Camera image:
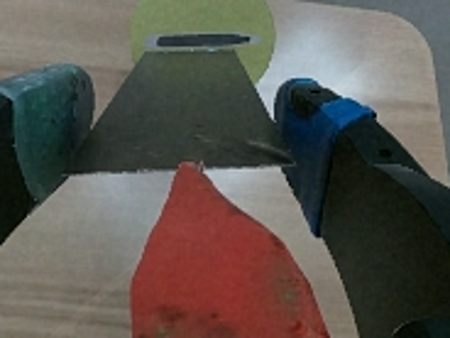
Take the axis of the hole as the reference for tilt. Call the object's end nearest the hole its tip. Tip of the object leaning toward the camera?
No

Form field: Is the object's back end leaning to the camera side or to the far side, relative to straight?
The back end leans 8° to the camera side.

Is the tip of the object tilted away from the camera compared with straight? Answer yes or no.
yes

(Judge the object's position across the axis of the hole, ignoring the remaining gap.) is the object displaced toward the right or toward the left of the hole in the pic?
toward the left

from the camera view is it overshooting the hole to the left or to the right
to the left

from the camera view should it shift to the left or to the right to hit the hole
to the right
